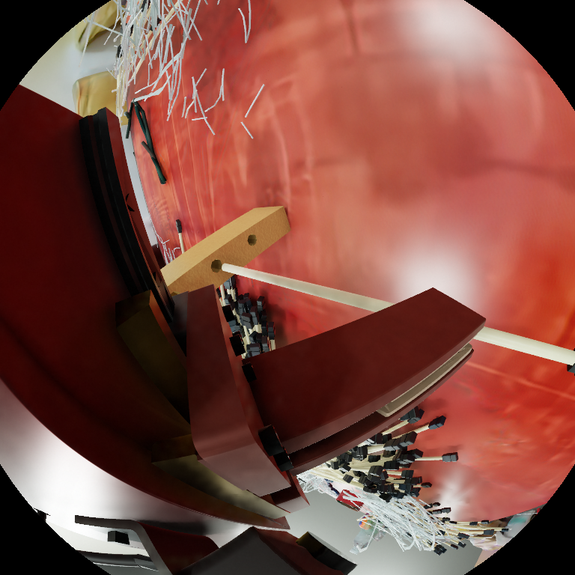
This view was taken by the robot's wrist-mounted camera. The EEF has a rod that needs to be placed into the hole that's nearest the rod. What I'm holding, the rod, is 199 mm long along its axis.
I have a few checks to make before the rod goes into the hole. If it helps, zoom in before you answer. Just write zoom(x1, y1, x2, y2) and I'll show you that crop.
zoom(180, 210, 280, 310)
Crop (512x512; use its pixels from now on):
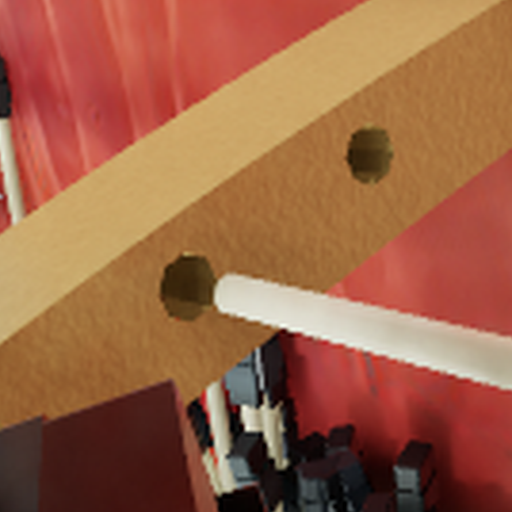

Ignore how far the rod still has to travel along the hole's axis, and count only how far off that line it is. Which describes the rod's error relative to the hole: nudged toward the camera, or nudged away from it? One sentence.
It's nudged toward the camera.

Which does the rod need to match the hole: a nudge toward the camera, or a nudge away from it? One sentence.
It needs a nudge away from the camera.
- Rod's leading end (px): [230, 293]
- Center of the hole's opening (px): [188, 287]
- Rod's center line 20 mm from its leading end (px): [331, 318]
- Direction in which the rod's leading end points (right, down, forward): [-0.75, -0.20, 0.63]
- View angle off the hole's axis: 33°
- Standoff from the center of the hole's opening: 12 mm
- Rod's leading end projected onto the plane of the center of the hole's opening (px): [179, 282]
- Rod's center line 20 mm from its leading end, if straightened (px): [332, 314]
